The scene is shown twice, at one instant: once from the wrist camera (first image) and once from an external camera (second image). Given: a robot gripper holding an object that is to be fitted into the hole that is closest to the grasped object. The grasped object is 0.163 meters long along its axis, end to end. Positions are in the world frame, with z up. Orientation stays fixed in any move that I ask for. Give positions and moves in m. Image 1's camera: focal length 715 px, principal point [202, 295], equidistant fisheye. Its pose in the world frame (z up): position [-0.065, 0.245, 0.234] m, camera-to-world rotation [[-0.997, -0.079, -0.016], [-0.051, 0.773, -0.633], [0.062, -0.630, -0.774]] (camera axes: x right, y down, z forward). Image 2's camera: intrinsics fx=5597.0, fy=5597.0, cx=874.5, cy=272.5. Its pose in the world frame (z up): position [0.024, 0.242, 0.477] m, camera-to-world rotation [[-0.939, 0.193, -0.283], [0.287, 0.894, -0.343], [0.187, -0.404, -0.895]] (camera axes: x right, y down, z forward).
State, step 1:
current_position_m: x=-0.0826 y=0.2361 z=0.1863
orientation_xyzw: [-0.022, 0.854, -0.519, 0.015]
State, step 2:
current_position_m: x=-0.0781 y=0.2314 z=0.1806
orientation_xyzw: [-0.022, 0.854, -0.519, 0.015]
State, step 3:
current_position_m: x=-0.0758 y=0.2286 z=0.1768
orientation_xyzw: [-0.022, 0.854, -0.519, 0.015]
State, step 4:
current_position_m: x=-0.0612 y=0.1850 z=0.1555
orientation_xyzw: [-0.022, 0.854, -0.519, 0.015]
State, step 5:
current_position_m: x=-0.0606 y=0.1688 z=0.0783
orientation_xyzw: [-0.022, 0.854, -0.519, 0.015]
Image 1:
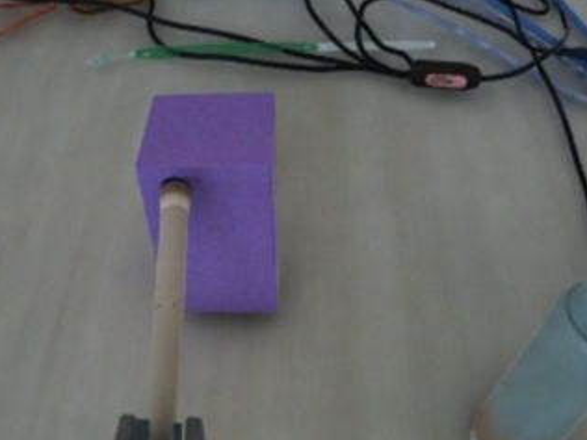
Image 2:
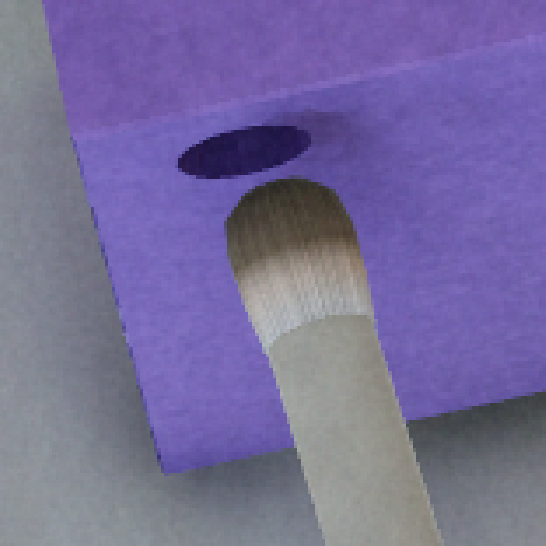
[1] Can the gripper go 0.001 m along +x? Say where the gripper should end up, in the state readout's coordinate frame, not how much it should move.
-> x=-0.0596 y=0.1688 z=0.0783
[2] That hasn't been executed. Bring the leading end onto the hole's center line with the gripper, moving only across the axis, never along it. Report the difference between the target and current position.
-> x=0.0005 y=0.0000 z=-0.0065
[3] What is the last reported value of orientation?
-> [-0.022, 0.854, -0.519, 0.015]
